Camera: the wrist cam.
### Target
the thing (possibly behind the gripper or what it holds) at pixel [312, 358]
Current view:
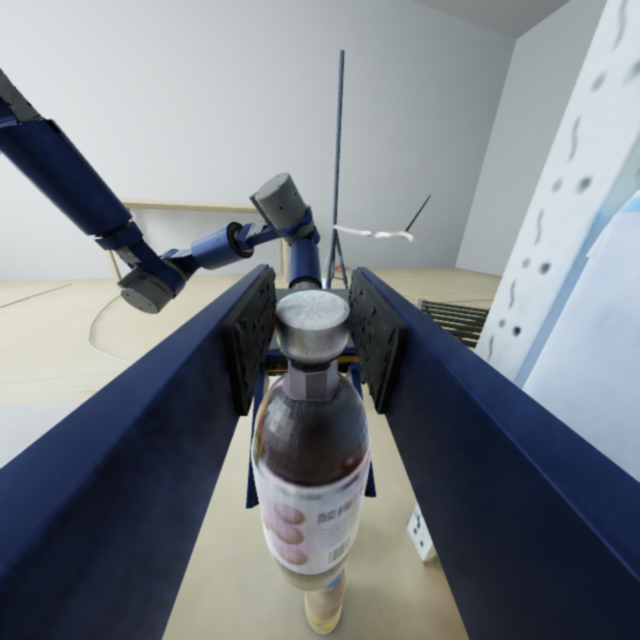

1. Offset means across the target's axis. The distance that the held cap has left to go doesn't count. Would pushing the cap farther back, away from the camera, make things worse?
No
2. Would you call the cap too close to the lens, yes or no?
Yes
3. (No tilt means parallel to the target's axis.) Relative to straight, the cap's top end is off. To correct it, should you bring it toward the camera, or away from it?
away
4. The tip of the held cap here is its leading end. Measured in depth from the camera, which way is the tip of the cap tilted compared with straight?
Away from the camera
